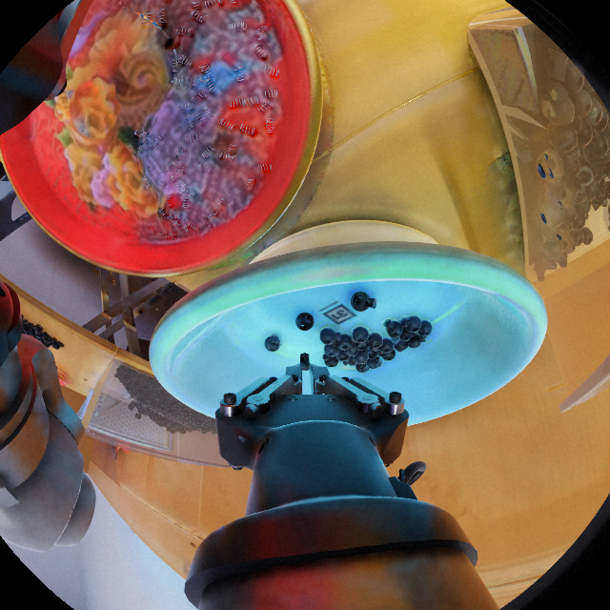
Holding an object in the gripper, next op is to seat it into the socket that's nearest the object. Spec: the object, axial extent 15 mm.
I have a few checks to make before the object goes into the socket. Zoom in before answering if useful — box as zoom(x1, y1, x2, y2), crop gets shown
zoom(260, 290, 360, 390)
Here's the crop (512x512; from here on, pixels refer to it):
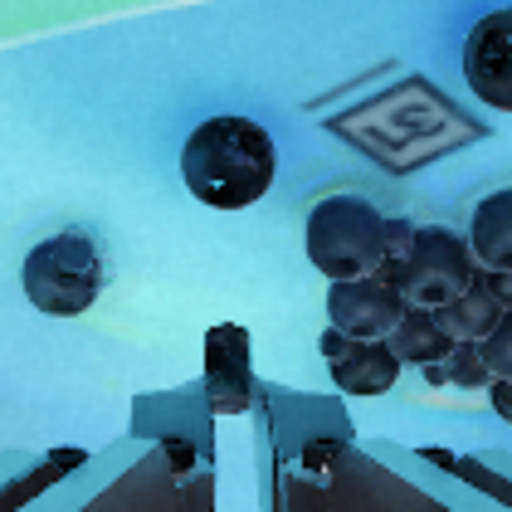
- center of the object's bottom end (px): (227, 323)
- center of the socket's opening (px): (228, 193)
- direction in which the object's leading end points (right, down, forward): [-0.02, -0.80, 0.60]
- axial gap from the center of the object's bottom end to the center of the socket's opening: 26.0 mm
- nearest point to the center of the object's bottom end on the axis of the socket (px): (228, 319)
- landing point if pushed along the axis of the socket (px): (227, 198)

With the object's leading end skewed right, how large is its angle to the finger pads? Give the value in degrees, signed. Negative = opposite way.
0

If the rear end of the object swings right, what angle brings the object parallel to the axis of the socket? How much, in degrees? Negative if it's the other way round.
-1
